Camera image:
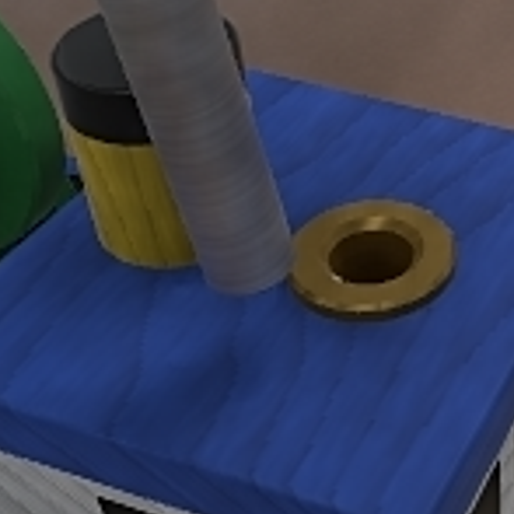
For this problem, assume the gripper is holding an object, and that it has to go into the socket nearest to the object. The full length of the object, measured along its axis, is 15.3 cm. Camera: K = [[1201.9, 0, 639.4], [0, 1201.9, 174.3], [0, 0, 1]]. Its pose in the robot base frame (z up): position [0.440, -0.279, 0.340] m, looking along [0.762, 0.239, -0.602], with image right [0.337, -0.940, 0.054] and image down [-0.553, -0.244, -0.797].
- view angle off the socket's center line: 50 degrees
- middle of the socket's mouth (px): (370, 249)
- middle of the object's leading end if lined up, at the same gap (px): (366, 203)
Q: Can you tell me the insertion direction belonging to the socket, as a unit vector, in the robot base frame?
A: [0.00, 0.00, -1.00]
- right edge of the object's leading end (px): (298, 268)
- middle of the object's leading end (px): (256, 278)
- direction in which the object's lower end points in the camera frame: [0.07, 0.79, 0.61]
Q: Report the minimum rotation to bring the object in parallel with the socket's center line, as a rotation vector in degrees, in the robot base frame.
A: [6, 3, 0]
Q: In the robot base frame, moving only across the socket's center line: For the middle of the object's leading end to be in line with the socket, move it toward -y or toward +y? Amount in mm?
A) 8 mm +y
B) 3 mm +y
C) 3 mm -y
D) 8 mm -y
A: C
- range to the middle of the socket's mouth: 12.4 cm
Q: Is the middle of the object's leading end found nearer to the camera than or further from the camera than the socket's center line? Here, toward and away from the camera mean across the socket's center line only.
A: nearer
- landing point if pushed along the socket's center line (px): (265, 326)
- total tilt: 7 degrees
